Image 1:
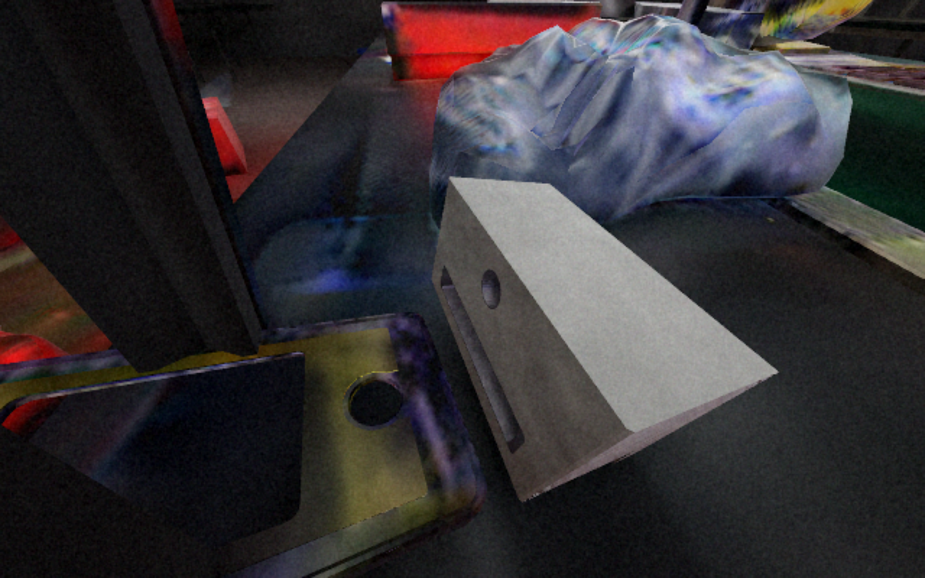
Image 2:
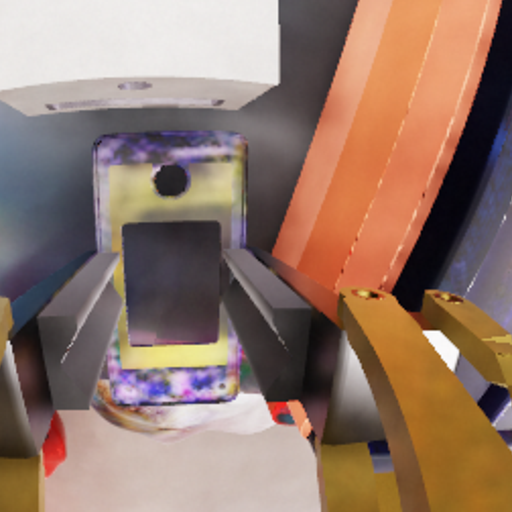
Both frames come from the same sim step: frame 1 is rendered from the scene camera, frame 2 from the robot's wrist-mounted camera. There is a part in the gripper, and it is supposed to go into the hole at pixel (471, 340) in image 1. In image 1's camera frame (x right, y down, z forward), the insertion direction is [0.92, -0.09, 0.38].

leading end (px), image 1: (447, 387)
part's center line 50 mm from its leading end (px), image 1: (184, 454)
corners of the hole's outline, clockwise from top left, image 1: (445, 268), (520, 429), (507, 444), (441, 287)
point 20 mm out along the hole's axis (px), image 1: (401, 352)
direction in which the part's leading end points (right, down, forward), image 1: [0.91, -0.10, 0.39]
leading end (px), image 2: (170, 132)
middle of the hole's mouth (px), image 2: (134, 101)
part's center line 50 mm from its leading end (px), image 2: (172, 273)
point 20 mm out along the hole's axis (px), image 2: (134, 158)
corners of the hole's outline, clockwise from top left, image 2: (50, 104), (219, 100), (213, 105), (55, 109)
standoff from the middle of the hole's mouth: 11 mm
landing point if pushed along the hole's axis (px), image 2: (170, 101)
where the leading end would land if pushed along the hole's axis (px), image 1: (486, 378)

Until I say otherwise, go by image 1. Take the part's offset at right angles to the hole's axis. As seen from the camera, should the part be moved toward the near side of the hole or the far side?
far

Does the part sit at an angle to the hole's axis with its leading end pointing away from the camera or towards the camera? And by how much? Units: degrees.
0 degrees

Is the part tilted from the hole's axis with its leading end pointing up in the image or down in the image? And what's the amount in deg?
up, 1 degree

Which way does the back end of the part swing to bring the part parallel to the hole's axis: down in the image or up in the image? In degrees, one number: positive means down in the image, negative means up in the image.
-1

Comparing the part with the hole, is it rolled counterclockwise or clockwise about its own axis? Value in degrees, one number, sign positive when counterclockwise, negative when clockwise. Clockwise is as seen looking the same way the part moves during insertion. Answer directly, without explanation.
5
